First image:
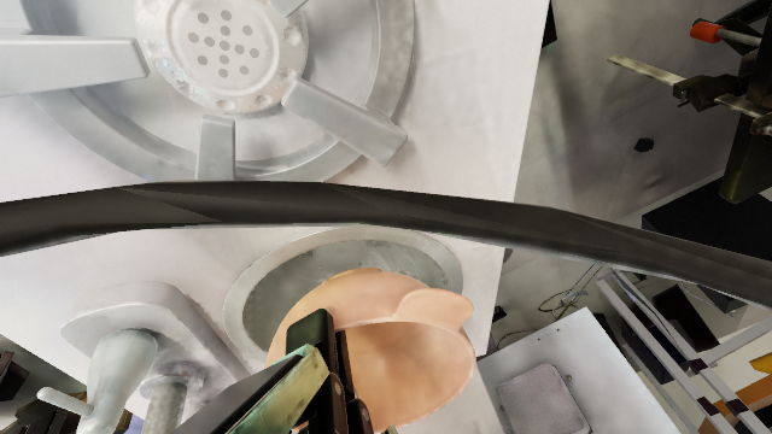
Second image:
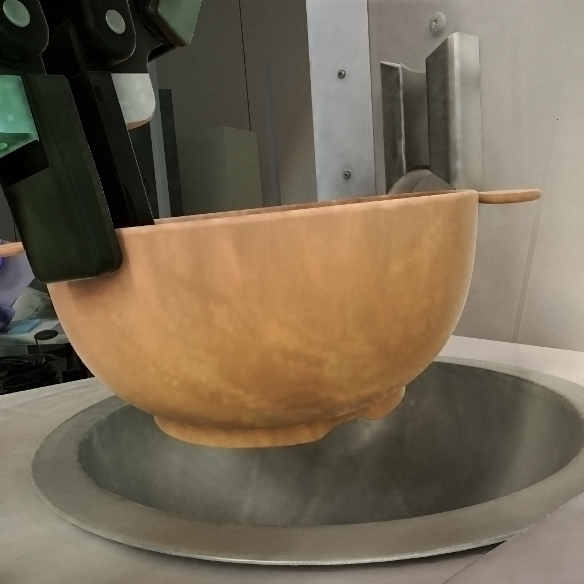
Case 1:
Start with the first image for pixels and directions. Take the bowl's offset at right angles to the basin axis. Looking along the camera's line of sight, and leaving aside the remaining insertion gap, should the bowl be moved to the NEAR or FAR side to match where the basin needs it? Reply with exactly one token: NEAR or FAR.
FAR
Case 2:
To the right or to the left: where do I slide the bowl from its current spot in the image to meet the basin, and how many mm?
To the left, 7 mm
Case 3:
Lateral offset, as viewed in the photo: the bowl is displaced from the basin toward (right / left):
Right
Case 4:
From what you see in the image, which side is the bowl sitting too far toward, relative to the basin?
The right
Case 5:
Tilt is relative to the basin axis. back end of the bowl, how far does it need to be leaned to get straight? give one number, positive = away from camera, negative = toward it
+4°
